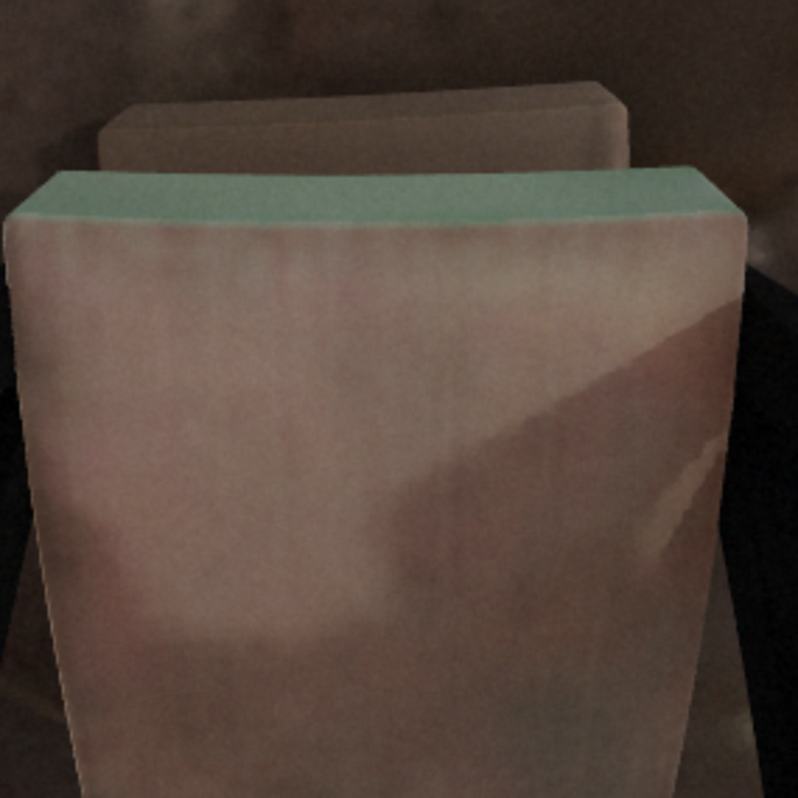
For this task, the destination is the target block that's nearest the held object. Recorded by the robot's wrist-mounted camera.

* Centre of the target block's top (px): (376, 412)
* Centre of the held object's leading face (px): (377, 514)
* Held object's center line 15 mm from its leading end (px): (376, 588)
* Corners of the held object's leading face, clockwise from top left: (51, 167), (702, 163), (641, 747), (116, 746)
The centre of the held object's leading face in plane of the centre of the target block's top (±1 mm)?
No
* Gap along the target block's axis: 26.2 mm
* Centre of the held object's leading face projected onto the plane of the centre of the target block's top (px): (379, 416)
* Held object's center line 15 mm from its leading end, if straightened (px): (376, 586)
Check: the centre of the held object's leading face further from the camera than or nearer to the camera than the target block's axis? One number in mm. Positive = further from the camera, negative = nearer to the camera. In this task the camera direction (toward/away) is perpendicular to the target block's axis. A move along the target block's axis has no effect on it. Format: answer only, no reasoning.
0.7
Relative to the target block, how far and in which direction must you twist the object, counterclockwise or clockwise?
Twist it 2.6° counterclockwise.
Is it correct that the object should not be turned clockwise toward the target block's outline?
Yes
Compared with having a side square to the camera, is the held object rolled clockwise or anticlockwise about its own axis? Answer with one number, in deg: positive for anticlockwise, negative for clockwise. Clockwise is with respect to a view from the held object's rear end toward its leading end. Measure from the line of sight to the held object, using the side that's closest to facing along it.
1.2
